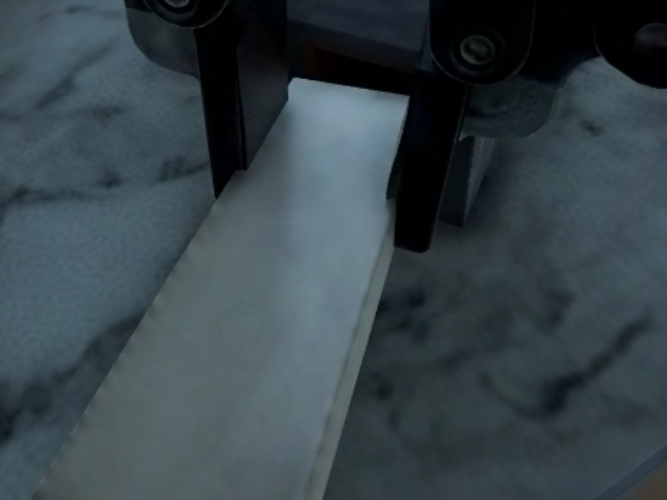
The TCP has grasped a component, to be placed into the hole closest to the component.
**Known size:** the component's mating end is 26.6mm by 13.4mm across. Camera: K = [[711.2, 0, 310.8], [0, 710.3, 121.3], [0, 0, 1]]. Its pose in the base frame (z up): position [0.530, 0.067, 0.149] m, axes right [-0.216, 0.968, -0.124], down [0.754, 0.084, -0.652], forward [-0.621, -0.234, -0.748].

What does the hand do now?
Tilt the component's tail end 4 deg left and 19 deg to the far side, pivoting on its leading end. Shift the component 2.0 mm to the far side. Then guide it straight in.
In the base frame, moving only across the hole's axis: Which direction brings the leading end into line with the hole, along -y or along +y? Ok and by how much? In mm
0.5 mm -y
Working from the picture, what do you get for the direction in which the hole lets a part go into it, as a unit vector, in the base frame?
[-0.97, 0.24, 0.00]
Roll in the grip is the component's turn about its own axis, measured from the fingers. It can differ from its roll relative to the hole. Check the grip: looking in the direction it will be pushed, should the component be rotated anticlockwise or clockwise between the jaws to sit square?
It should be rotated clockwise between the jaws.
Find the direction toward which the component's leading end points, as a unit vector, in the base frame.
[-0.96, 0.05, -0.27]
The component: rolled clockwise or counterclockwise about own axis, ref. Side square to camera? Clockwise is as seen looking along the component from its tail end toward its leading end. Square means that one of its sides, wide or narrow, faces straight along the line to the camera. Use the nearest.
counterclockwise
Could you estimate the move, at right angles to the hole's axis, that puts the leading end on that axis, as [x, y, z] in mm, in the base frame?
[-0.1, -0.5, -1.9]
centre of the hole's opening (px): (374, 87)
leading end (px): (357, 114)
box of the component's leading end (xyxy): [292, 75, 428, 153]
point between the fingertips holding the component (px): (329, 189)
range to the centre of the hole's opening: 14.7 cm
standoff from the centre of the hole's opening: 9.6 mm
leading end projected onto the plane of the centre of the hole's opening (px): (376, 81)
